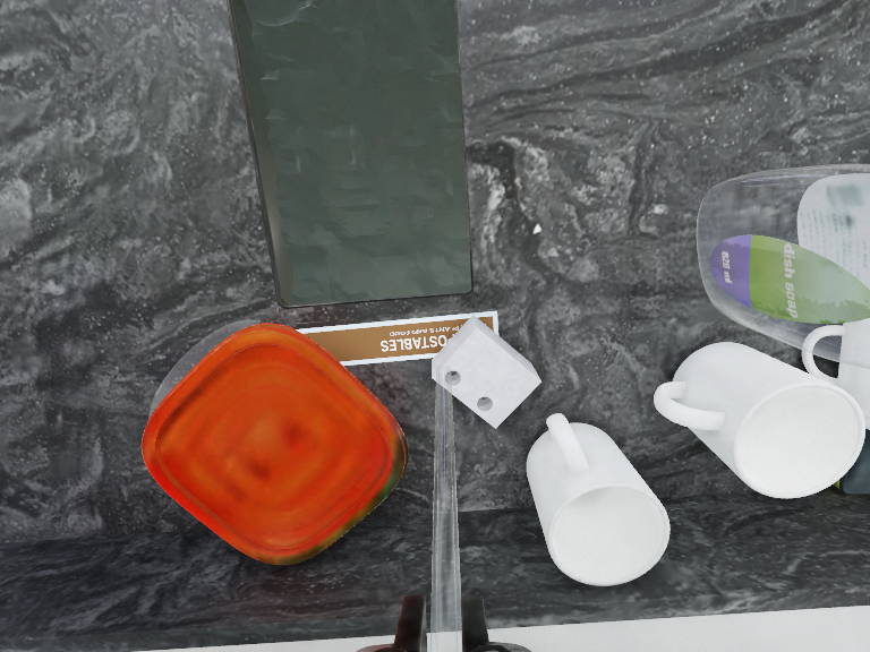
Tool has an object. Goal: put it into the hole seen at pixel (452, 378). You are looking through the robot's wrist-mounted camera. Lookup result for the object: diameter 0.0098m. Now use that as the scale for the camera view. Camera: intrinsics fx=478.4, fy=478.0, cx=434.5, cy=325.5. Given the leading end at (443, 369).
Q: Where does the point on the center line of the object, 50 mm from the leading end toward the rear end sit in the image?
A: (444, 405)

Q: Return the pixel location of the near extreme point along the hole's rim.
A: (452, 370)

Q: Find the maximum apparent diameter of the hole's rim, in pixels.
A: 16 px

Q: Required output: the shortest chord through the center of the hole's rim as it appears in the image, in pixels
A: 15 px

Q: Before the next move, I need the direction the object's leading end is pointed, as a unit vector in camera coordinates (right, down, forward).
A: [0.01, -0.34, 0.94]

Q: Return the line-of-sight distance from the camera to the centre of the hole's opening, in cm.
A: 33.5 cm

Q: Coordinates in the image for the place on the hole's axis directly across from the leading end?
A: (453, 380)

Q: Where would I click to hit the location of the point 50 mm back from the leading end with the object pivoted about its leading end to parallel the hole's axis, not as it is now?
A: (444, 399)

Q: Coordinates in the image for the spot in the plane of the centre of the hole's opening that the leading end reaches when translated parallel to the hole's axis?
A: (443, 366)

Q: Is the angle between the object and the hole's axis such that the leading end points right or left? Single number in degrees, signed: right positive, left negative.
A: 1

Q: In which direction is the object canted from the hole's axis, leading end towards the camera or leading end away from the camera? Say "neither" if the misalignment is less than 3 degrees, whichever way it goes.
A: Towards

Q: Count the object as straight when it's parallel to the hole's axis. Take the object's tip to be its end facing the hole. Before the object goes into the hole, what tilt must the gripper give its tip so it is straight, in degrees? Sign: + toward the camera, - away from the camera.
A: -5°

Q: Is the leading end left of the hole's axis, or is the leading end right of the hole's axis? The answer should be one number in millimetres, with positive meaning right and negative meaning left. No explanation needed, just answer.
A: -5.9

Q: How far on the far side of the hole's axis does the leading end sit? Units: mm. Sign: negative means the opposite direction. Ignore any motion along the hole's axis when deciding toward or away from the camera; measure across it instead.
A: -8.8

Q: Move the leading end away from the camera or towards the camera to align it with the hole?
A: Away
